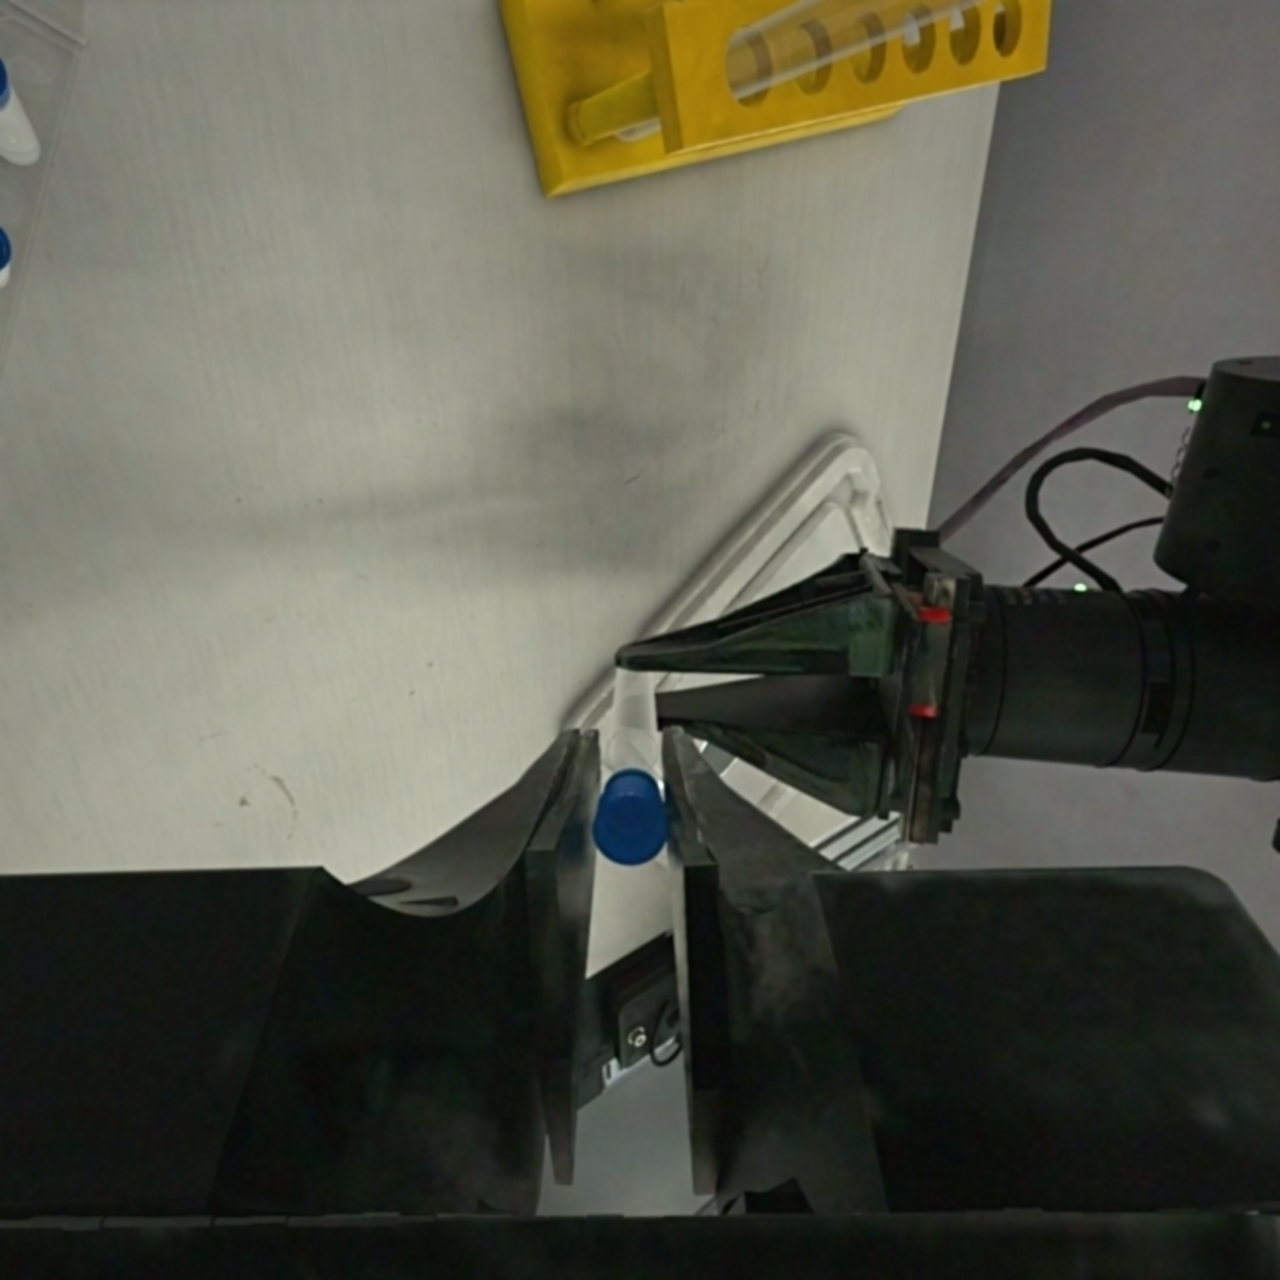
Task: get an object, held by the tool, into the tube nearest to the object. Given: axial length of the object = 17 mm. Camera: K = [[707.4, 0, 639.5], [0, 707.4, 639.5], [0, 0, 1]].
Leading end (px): (632, 792)
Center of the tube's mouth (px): (633, 753)
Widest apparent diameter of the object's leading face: 57 px
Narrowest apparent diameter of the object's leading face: 53 px
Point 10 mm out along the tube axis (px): (632, 771)
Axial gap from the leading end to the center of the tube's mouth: 29.3 mm
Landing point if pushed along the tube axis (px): (633, 734)

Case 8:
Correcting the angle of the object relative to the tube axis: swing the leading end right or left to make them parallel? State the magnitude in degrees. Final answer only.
Left, 0.7 degrees

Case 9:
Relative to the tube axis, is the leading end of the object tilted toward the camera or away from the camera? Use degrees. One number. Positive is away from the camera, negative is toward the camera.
3.8

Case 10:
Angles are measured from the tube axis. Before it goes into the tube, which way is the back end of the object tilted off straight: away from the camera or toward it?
The back end is tilted 3.8° toward the camera.

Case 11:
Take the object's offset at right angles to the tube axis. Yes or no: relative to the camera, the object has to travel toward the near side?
No
